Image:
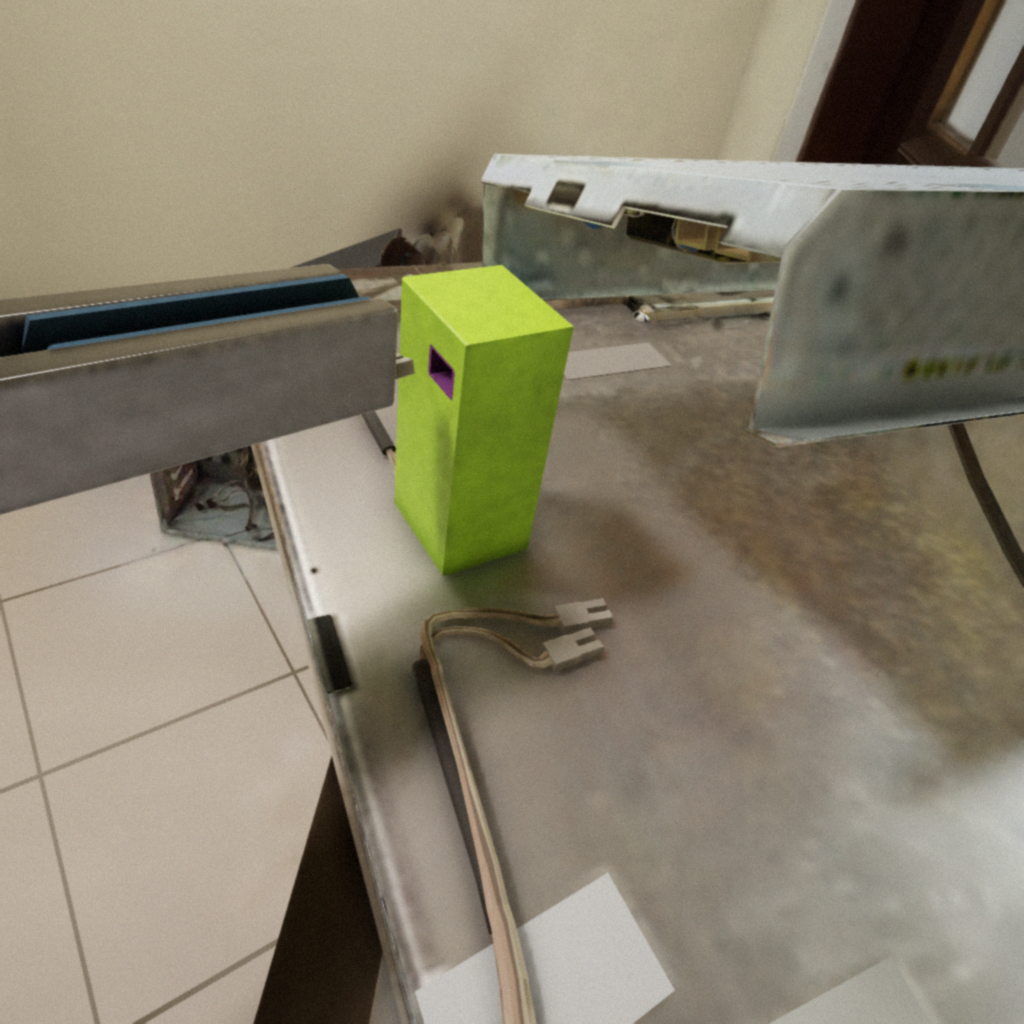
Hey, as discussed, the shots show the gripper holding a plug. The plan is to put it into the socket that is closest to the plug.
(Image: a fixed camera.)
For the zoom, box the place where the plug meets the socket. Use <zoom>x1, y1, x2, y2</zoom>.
<zoom>390, 300, 500, 410</zoom>
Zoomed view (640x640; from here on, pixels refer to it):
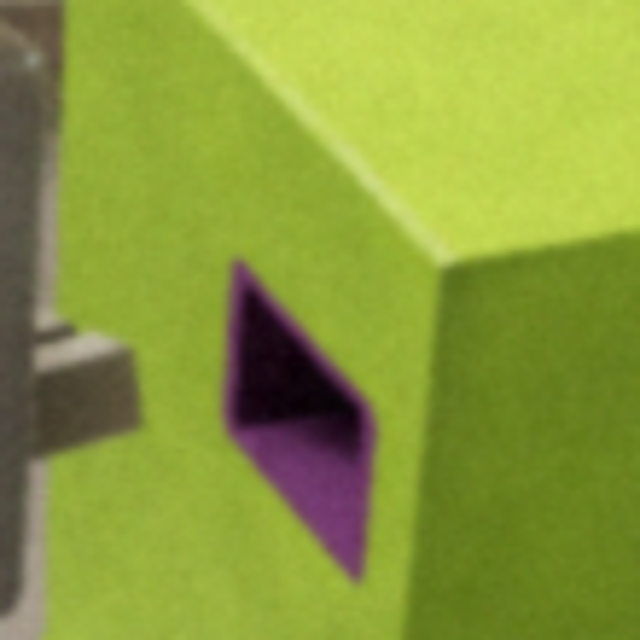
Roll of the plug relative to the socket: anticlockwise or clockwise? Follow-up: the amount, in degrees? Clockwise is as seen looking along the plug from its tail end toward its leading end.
anticlockwise, 15.7°
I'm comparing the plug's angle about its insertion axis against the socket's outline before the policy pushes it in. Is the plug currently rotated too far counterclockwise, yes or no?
Yes.
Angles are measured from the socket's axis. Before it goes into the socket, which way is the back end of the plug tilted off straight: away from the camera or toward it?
The back end is tilted 6.6° toward the camera.
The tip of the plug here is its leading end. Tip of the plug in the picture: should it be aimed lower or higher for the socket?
lower
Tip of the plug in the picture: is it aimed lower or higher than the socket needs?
higher
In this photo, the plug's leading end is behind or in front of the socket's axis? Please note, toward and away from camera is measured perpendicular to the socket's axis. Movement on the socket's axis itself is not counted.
behind
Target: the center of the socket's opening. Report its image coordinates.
(296, 420)
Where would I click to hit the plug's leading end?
(91, 368)
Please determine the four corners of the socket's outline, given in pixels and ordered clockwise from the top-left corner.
(243, 278), (364, 414), (350, 563), (233, 425)
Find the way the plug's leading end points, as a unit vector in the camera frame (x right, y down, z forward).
[0.77, -0.35, 0.53]
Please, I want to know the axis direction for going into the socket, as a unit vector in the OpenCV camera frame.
[0.85, -0.26, 0.45]
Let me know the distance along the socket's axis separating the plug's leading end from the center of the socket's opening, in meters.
0.0066 m
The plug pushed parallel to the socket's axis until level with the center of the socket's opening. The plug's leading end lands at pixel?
(260, 337)
